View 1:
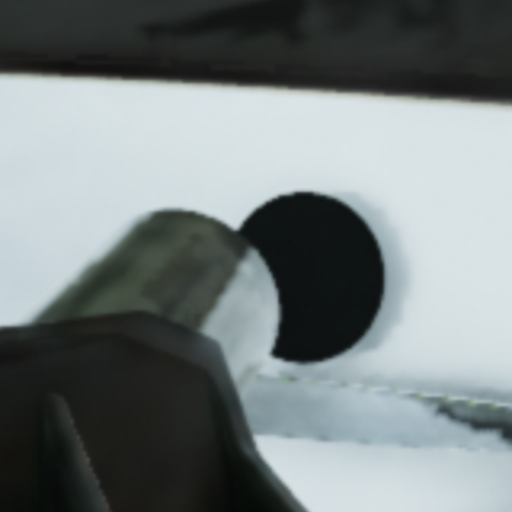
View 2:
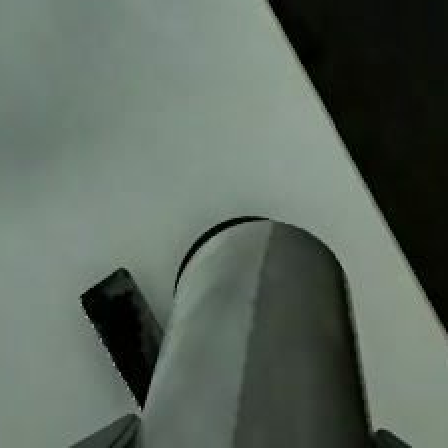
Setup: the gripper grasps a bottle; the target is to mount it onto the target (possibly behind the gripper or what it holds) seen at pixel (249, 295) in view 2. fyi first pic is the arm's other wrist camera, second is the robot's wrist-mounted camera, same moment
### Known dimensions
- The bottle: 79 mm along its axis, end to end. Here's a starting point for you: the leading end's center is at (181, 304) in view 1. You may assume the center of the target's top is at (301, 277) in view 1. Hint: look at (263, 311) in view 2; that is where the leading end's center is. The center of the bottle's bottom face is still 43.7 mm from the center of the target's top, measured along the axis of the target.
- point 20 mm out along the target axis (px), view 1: (258, 279)
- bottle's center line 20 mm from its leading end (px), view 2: (261, 363)
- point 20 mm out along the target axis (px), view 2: (266, 302)
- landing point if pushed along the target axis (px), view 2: (227, 295)
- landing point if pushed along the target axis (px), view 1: (287, 297)

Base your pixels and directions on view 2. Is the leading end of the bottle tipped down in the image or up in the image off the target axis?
up

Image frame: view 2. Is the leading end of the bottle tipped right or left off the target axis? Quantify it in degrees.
10.9° right

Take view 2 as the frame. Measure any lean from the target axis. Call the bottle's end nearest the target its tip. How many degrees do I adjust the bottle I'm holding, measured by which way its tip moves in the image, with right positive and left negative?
-10.9°

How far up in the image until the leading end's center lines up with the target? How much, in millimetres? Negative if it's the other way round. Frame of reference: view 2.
-0.1
